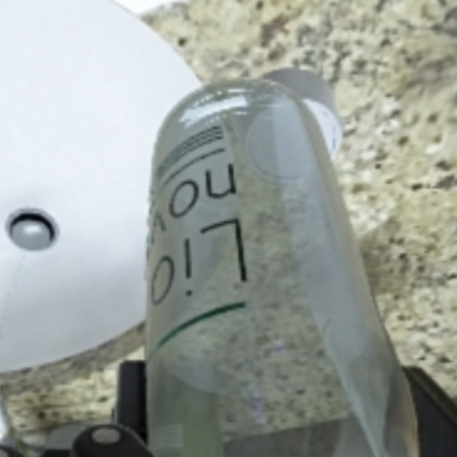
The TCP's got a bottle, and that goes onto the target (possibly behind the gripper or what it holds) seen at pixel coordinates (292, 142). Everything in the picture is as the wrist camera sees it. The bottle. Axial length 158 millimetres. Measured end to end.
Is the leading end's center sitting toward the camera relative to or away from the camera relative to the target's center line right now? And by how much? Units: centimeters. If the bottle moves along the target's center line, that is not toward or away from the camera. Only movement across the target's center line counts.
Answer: Toward, 0.6 cm
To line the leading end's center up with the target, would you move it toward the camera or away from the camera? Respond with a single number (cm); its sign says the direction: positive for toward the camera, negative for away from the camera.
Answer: -0.6
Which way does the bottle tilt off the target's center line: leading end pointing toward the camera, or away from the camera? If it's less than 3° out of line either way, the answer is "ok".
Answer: Toward
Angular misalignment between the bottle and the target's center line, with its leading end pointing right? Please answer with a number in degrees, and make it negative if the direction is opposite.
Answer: 1
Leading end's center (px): (236, 149)
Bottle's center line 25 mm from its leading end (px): (242, 196)
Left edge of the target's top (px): (244, 155)
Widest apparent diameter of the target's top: 101 px
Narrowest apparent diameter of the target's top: 83 px
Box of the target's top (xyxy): [243, 97, 342, 184]
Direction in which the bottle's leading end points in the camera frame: [0.02, -0.71, 0.71]
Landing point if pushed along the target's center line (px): (235, 141)
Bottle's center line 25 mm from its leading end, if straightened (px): (242, 190)
